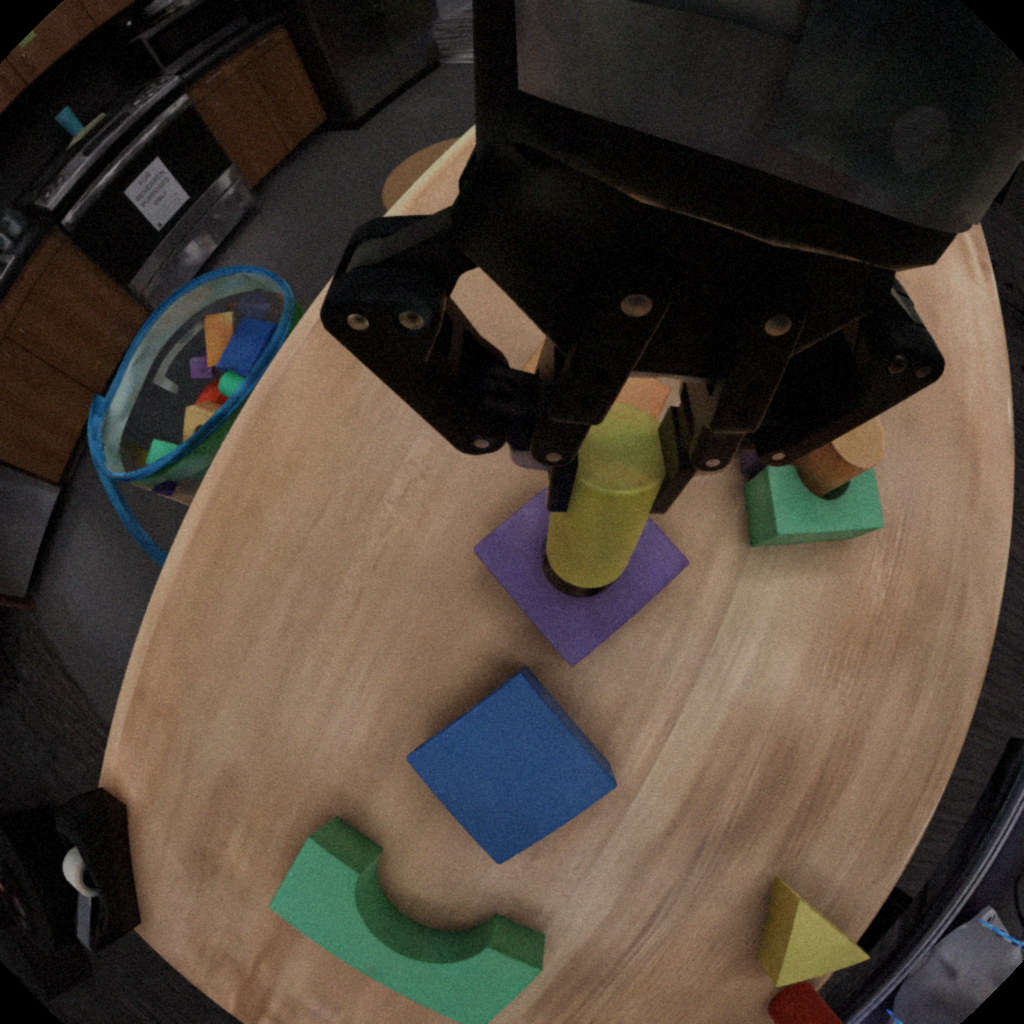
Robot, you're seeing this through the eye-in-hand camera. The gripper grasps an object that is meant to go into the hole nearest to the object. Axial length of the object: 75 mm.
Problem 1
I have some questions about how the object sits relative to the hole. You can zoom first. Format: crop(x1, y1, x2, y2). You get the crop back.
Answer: crop(510, 460, 740, 690)
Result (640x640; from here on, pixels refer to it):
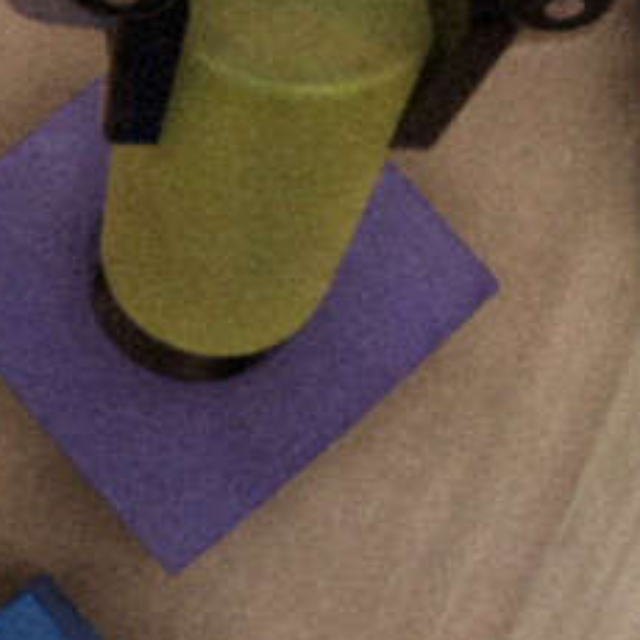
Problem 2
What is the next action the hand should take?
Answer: Swing the object's rear end 5° left and 18° down in the image, pivoting on its leading end. Move the object 2.4 mm left and 1.4 mm down in the image. Then slide it straight in.
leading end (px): (216, 250)
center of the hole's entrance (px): (199, 268)
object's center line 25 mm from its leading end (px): (238, 173)
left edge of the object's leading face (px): (99, 248)
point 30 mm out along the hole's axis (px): (207, 239)
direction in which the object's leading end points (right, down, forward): [0.01, 0.52, 0.85]
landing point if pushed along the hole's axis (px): (213, 259)
